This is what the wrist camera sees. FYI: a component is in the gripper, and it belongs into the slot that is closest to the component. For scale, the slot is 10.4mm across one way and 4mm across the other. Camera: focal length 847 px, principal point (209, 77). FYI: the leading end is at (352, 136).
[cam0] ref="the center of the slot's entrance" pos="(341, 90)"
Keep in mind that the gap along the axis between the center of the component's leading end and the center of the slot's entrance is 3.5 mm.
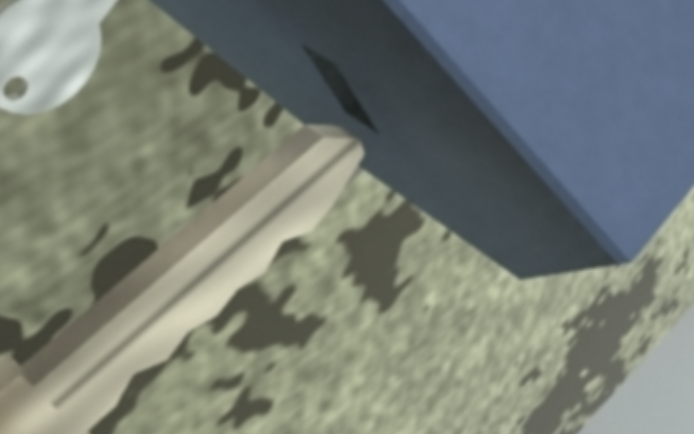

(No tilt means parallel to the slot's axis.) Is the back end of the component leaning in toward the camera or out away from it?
toward
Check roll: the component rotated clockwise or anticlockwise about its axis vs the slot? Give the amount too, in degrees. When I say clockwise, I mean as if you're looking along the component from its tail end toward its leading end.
0°
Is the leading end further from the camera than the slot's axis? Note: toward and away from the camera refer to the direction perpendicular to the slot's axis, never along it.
no
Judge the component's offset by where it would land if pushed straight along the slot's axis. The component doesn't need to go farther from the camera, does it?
Yes, it does.
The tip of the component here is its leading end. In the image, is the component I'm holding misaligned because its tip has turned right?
Yes
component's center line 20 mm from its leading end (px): (166, 300)
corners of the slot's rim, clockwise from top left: (304, 48), (336, 67), (375, 129), (345, 110)
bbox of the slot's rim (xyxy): [304, 48, 375, 129]
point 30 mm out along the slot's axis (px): (110, 344)
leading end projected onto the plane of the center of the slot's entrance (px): (380, 105)
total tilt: 9°
